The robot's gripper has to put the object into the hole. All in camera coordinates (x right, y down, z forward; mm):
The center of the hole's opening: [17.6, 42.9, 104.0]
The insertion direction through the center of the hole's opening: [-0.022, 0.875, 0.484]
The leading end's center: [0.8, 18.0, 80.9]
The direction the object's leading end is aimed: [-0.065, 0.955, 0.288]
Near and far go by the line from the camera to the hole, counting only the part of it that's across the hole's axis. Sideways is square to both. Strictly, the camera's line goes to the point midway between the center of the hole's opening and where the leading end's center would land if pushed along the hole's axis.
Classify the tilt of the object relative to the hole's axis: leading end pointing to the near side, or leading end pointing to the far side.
near side
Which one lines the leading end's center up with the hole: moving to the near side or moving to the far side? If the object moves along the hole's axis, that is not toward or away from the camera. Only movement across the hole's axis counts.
far side
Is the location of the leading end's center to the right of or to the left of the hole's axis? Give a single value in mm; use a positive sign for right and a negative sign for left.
-16
